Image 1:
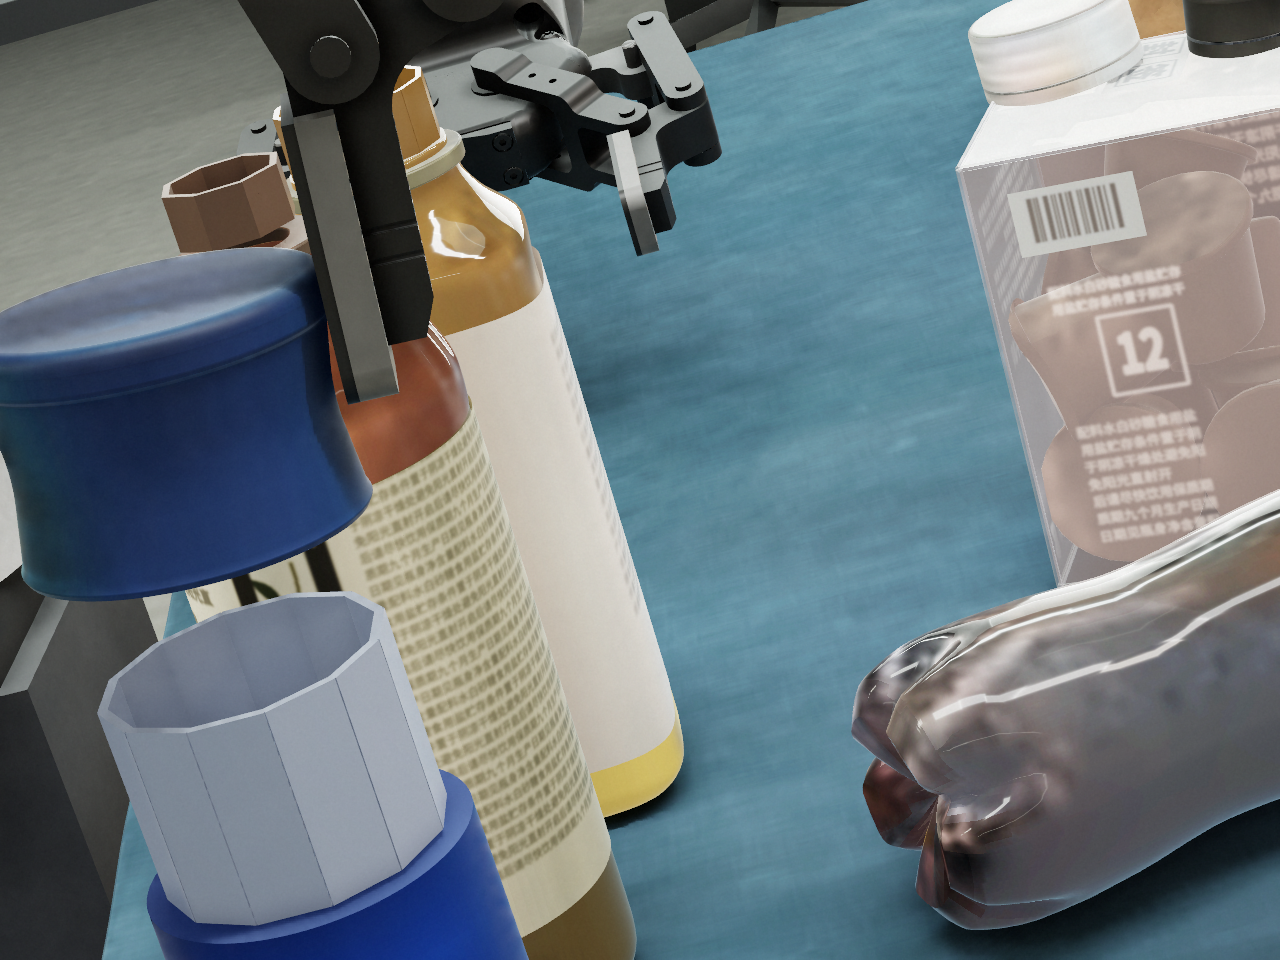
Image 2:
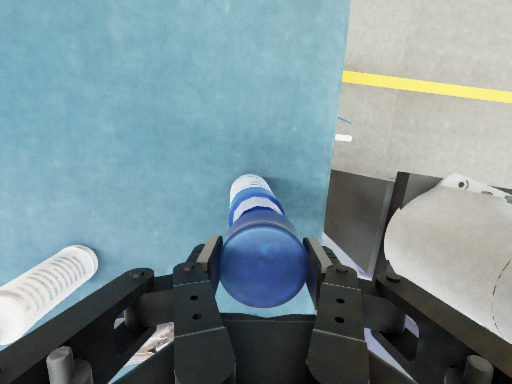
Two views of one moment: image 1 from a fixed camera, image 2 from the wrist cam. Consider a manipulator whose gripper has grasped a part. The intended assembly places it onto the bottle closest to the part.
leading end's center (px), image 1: (199, 534)
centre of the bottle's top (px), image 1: (242, 660)
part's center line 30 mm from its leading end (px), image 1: (142, 316)
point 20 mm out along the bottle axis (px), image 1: (193, 524)
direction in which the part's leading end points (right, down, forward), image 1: [0.20, 0.94, 0.29]
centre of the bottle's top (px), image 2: (260, 231)
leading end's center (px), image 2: (262, 244)
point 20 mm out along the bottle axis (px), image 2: (262, 240)
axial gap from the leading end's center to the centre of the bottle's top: 17.3 mm
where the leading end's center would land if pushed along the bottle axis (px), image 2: (260, 235)
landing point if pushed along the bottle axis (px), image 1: (240, 650)
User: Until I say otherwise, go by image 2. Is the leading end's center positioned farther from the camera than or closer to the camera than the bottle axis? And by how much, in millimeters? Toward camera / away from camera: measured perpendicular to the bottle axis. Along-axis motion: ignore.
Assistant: farther, 3.3 mm
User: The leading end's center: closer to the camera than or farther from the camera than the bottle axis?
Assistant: farther
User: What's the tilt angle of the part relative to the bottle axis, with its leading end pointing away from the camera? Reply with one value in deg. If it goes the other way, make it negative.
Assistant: -2
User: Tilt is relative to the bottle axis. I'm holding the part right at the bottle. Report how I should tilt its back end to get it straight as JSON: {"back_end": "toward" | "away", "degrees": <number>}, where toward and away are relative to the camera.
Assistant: {"back_end": "toward", "degrees": 2}
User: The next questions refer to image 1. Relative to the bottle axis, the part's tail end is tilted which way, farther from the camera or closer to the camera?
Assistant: farther
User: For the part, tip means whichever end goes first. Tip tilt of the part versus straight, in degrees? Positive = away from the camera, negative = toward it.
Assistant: -3°
